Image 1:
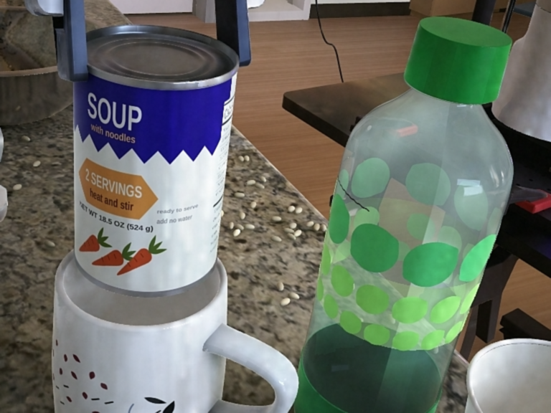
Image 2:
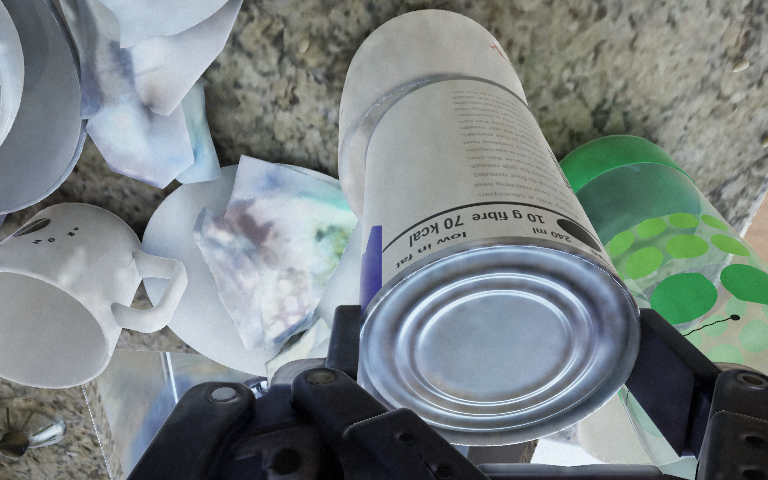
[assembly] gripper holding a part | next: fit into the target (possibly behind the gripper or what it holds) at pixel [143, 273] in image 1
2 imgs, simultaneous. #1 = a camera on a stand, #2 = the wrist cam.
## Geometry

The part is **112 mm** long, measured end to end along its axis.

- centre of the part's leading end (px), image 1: [146, 253]
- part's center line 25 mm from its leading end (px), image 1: [148, 213]
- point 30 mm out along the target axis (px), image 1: [144, 225]
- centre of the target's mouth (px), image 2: [439, 172]
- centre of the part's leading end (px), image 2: [453, 162]
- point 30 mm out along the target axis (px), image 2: [444, 207]
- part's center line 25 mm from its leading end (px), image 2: [460, 192]
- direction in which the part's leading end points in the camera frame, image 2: [0.00, -0.57, 0.82]
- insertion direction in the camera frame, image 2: [0.01, -0.56, 0.83]
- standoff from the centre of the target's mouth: 6 mm
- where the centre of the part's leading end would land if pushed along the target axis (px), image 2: [452, 155]
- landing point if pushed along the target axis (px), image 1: [146, 263]
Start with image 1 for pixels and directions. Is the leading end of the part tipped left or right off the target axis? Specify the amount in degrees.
1° left
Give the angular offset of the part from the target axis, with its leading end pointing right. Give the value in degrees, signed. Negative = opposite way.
-1
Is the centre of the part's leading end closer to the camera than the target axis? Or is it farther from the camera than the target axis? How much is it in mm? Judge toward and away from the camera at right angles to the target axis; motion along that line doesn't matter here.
9 mm farther
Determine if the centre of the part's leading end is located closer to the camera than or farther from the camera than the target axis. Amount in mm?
9 mm farther
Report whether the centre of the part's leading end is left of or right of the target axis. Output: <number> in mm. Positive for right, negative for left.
2
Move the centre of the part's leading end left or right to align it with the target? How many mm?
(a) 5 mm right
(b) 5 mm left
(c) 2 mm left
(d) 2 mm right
c
